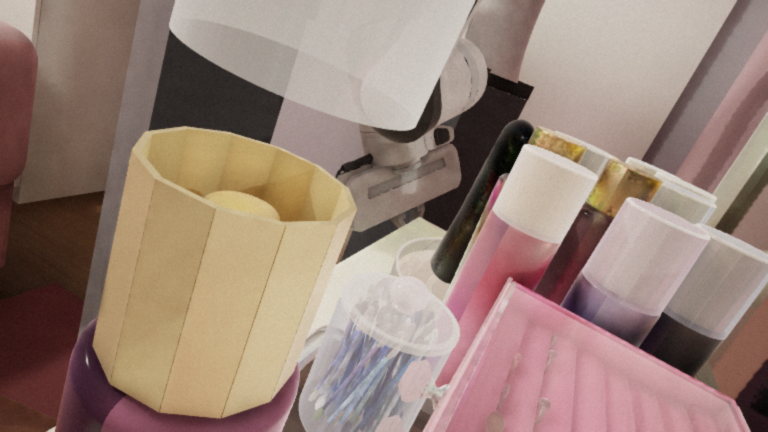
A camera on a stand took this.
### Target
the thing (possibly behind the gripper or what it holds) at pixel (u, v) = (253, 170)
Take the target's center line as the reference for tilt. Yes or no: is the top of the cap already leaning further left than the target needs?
no

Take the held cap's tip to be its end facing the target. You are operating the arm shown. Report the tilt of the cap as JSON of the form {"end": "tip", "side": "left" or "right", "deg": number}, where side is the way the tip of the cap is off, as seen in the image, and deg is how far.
{"end": "tip", "side": "left", "deg": 3}

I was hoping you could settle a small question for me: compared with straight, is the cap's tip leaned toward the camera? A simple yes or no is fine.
No

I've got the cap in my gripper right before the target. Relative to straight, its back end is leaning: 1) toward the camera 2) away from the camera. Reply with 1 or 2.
1

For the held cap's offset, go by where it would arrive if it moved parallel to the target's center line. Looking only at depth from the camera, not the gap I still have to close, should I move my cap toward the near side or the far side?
Toward the near side.

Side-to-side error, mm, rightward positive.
3.4 mm

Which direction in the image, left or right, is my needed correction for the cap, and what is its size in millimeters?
Left, 3.4 mm

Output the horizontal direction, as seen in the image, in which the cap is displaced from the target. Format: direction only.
right
